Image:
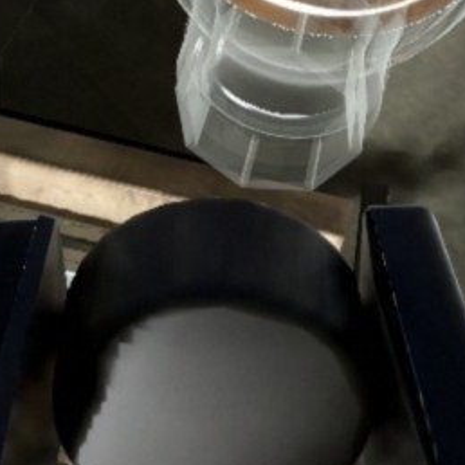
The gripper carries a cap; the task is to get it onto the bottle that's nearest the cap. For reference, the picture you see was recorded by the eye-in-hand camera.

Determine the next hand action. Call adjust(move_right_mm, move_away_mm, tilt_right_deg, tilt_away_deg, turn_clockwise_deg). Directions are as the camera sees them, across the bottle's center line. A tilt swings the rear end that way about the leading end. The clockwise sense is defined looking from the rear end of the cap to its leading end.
adjust(0.4, 0.3, -10, 11, 0)
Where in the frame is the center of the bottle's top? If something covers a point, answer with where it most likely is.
(266, 121)
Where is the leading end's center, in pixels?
(213, 319)
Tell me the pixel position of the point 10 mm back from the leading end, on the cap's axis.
(213, 395)
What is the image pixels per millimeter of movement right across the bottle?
7.9
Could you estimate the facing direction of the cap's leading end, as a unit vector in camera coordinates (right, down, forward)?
[0.00, -0.40, 0.92]
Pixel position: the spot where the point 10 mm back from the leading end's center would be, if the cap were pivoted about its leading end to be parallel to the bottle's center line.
(192, 406)
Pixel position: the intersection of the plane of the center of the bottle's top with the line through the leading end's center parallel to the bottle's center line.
(264, 118)
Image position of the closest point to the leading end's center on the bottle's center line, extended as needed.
(217, 322)
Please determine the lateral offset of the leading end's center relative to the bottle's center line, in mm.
0.5
